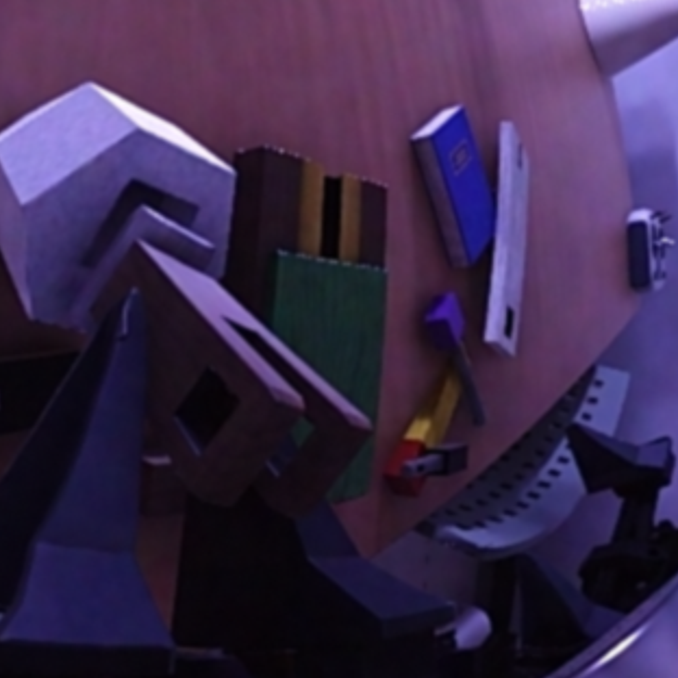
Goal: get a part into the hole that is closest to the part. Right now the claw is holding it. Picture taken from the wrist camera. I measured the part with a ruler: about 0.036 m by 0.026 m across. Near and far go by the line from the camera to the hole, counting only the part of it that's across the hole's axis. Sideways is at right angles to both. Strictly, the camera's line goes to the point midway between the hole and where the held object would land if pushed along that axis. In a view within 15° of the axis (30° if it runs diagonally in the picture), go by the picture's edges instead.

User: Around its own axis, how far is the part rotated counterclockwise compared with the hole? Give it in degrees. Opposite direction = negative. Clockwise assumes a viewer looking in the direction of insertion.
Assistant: -6
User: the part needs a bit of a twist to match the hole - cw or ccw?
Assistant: ccw
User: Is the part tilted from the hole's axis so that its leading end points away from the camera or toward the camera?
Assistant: Away
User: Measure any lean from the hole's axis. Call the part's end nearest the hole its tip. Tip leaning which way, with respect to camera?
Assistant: Away from the camera.
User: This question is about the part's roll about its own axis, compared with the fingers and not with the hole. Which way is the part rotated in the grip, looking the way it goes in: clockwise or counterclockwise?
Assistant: clockwise
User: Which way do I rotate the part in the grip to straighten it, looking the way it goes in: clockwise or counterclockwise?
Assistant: counterclockwise
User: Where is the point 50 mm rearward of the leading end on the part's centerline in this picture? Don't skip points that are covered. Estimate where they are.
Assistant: [217, 376]
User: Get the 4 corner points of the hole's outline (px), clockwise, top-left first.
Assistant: [129, 176], [202, 207], [140, 308], [65, 287]
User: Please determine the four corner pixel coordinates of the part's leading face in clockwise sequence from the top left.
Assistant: [138, 201], [212, 244], [143, 348], [65, 312]
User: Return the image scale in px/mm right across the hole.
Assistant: 3.5
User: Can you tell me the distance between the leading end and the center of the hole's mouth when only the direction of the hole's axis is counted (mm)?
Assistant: 12.3 mm
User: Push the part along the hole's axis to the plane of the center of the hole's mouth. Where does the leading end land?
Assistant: [123, 255]
